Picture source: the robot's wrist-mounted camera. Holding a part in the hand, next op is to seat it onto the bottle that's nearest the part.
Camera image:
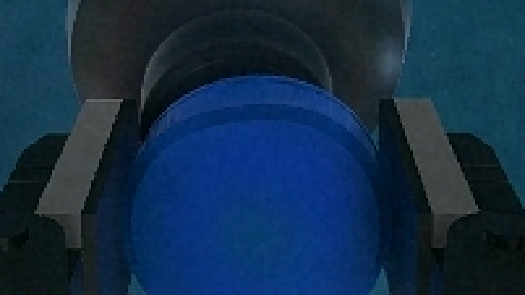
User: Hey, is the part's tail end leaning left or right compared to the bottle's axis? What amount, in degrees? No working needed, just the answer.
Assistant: Left, 1 degree
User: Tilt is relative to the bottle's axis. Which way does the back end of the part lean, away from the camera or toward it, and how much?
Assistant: Toward the camera, 10 degrees.
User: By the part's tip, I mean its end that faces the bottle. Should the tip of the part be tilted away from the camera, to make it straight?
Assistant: No
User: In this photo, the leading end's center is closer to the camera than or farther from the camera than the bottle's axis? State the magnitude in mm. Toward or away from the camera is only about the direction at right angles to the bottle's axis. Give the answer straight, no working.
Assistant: Farther, 5 mm
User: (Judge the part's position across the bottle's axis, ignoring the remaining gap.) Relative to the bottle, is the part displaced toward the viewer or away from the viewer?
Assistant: Away from the viewer
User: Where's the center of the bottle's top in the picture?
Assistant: [237, 140]
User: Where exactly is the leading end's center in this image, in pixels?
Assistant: [257, 190]
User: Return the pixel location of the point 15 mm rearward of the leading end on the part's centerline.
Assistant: [258, 229]
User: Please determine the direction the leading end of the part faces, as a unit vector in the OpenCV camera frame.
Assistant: [-0.01, -0.08, 1.00]
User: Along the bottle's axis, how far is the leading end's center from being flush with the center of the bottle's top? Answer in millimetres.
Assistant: 5 mm
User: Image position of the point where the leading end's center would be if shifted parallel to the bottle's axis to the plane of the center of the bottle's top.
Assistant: [256, 172]
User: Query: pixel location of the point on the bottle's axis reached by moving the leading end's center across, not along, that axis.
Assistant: [237, 157]
